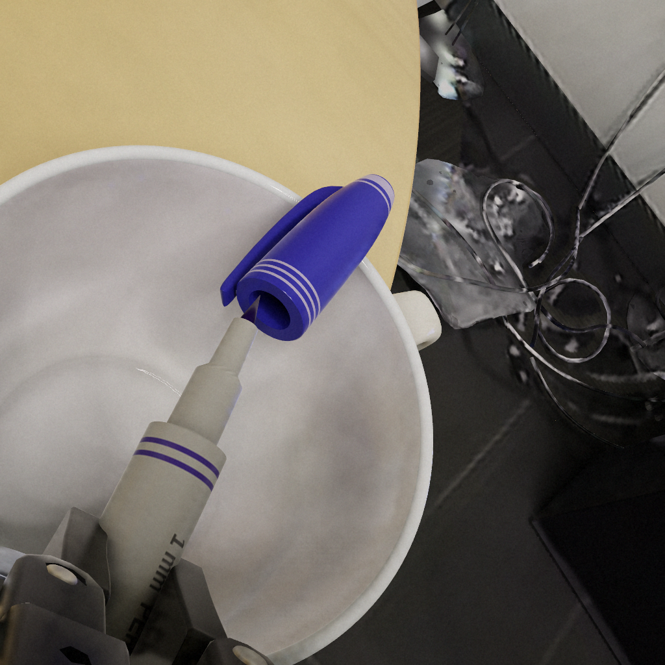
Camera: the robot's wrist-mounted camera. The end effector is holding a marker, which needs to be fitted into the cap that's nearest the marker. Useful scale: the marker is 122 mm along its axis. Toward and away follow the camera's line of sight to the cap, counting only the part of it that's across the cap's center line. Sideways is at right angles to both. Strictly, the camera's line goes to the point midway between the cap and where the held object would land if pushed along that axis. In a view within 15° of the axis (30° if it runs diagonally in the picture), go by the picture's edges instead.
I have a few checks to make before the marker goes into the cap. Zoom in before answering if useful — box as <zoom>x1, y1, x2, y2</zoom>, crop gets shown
<zoom>150, 190, 380, 420</zoom>
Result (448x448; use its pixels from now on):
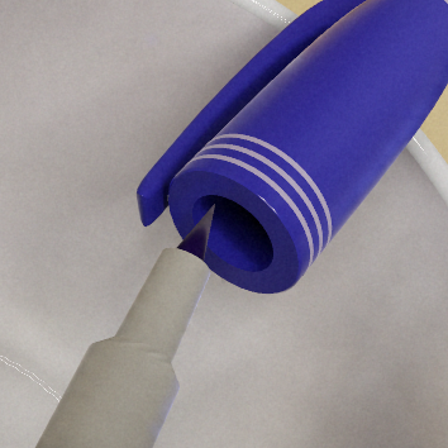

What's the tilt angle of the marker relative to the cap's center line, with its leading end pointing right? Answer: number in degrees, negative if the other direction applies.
-15

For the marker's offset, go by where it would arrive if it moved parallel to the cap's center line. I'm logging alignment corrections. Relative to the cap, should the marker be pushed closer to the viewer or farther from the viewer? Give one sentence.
It should be pushed farther from the viewer.

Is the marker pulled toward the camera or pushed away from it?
pulled

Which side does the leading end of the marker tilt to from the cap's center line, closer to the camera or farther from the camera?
Closer
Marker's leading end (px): [215, 202]
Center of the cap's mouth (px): [232, 233]
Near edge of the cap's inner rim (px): [251, 213]
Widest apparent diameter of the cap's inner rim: 98 px
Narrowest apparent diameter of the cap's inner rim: 53 px
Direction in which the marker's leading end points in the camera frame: [0.35, -0.82, 0.46]
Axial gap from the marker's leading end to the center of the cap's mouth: 4.3 mm
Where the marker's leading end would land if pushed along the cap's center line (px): [238, 178]
